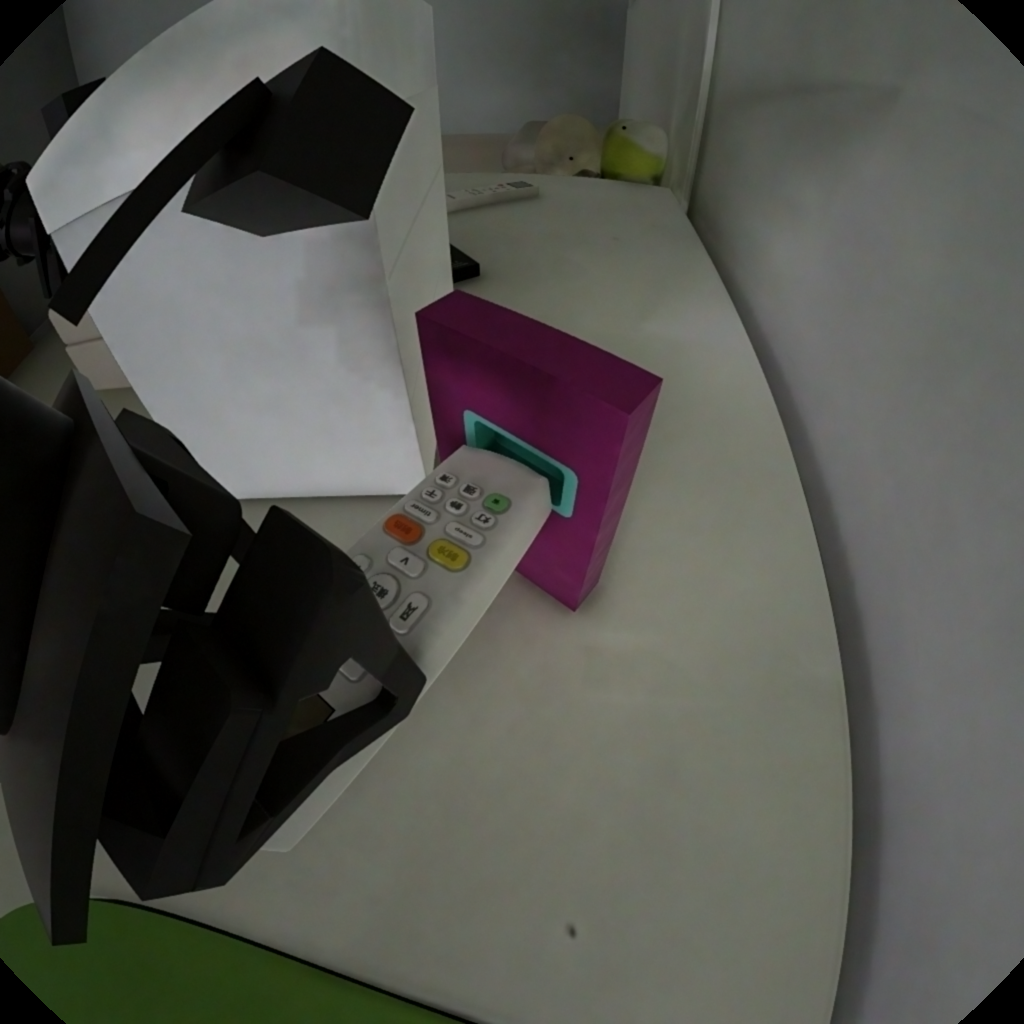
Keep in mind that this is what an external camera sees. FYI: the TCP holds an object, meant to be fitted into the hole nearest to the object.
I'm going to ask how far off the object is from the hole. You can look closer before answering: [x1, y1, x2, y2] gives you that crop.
[210, 410, 670, 870]
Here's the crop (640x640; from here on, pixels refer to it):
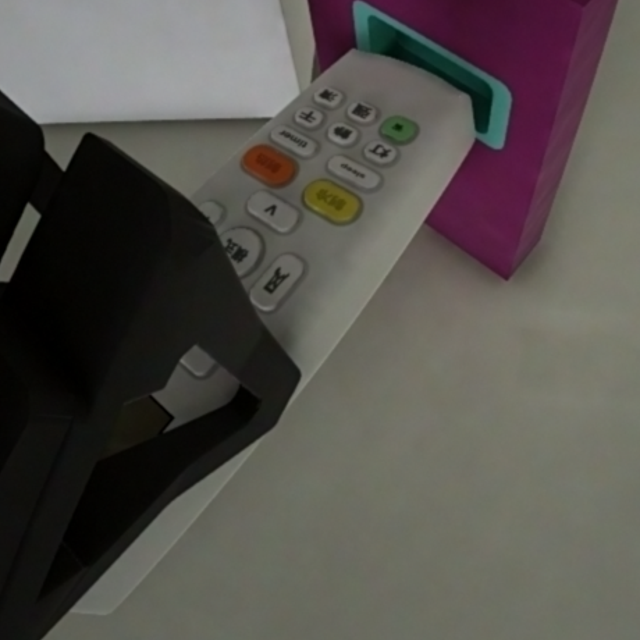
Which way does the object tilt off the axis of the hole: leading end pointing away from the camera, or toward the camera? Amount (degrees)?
away, 1 degree
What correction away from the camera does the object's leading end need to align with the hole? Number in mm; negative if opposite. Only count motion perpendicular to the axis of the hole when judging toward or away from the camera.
0.6
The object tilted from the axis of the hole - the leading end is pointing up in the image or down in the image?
up
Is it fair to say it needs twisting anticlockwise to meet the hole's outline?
No
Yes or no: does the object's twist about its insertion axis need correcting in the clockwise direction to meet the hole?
Yes
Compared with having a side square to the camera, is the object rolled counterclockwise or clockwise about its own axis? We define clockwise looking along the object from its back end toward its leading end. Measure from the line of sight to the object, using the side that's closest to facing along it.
counterclockwise
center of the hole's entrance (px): [427, 74]
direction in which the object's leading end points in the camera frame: [0.58, -0.68, 0.45]
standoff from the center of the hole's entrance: 5.0 mm
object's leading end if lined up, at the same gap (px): [415, 85]
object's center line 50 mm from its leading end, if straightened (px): [284, 216]
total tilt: 4 degrees
